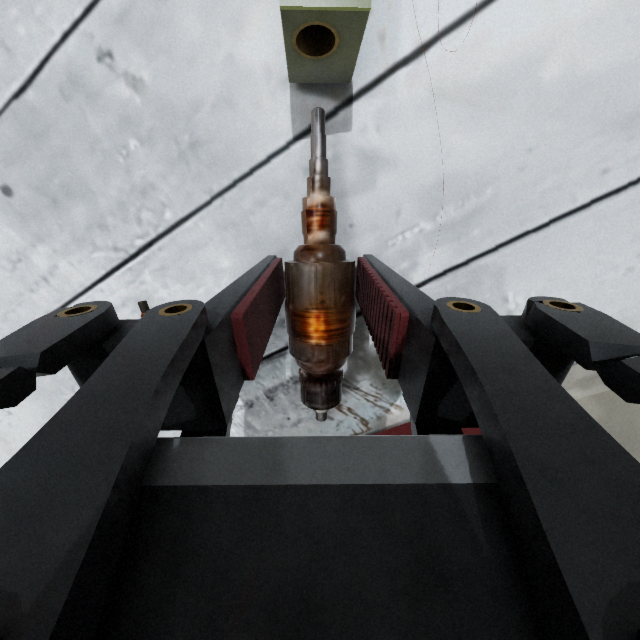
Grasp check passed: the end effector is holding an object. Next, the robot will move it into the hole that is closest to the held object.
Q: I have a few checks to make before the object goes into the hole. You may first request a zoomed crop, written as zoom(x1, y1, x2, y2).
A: zoom(200, 0, 440, 240)
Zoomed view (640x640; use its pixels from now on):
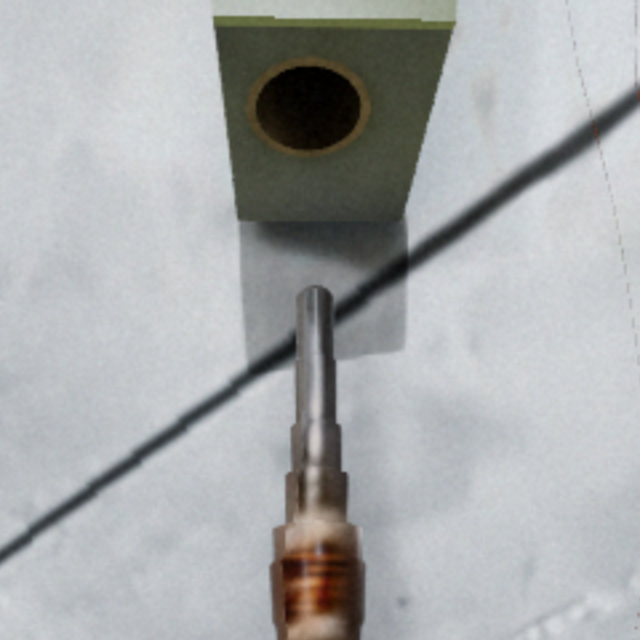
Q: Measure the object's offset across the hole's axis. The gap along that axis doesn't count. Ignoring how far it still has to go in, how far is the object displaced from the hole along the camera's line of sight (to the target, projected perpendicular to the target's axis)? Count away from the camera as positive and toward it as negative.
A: +6.7 mm
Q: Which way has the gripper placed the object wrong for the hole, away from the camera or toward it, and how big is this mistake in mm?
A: Away from the camera, 6.7 mm.
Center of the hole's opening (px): [308, 111]
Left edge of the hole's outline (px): [255, 112]
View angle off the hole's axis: 59°
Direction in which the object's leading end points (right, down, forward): [-0.01, -0.96, -0.30]
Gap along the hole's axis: 17.0 mm
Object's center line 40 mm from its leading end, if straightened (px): [320, 579]
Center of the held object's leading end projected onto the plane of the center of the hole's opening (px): [312, 148]
